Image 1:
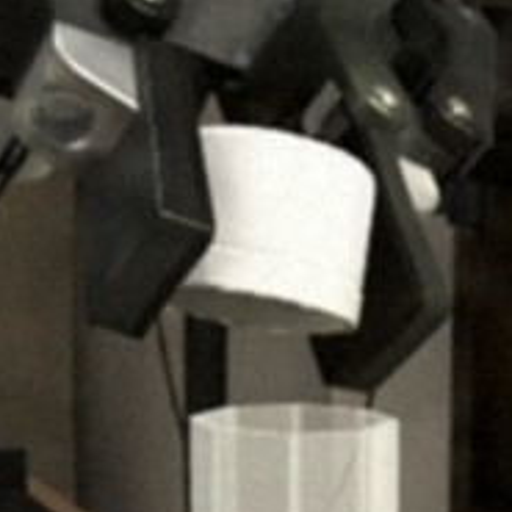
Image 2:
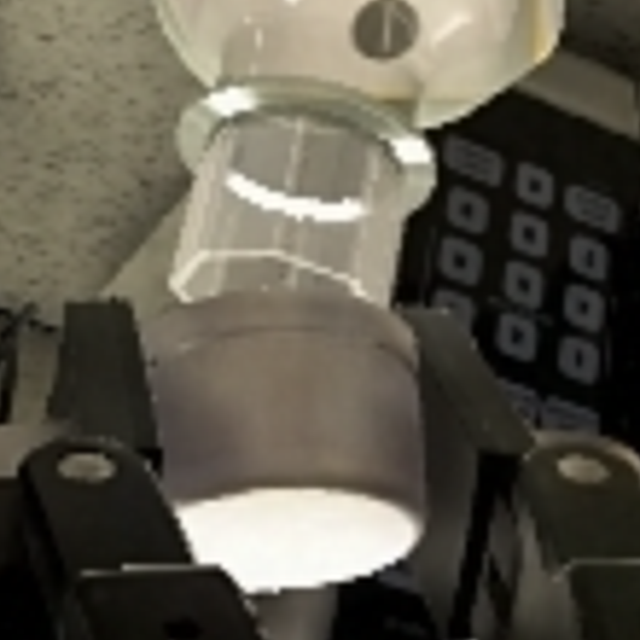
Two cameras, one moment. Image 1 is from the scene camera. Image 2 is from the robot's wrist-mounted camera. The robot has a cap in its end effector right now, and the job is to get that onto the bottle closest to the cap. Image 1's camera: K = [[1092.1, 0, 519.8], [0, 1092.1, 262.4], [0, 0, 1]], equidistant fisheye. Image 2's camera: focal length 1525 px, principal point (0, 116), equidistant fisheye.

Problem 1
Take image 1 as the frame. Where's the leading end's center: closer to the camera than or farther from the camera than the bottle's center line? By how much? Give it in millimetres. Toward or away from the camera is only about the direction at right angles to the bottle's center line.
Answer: farther, 11.1 mm
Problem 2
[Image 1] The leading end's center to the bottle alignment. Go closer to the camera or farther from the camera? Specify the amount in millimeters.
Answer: closer, 11.1 mm
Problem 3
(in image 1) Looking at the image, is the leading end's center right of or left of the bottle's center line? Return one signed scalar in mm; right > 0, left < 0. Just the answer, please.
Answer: -7.1
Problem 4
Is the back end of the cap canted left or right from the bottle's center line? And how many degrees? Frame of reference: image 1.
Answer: right, 9 degrees
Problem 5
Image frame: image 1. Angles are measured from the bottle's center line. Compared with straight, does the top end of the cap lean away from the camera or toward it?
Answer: away
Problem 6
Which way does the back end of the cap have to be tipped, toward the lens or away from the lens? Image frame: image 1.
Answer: Toward the lens
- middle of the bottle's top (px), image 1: (293, 418)
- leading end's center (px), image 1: (241, 314)
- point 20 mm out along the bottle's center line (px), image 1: (296, 261)
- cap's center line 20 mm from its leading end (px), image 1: (268, 174)
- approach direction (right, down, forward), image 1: [-0.02, 1.00, 0.00]
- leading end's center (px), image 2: (270, 354)
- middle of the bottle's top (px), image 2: (275, 303)
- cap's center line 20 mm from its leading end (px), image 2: (278, 528)
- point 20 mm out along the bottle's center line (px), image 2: (241, 456)
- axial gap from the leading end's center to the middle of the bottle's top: 12.6 mm
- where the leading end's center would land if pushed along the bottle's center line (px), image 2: (292, 254)
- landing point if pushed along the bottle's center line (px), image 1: (240, 406)
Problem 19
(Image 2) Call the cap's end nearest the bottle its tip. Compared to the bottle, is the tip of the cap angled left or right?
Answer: Left.
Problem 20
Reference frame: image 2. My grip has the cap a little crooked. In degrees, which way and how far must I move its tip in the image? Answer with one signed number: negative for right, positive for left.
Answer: -14°
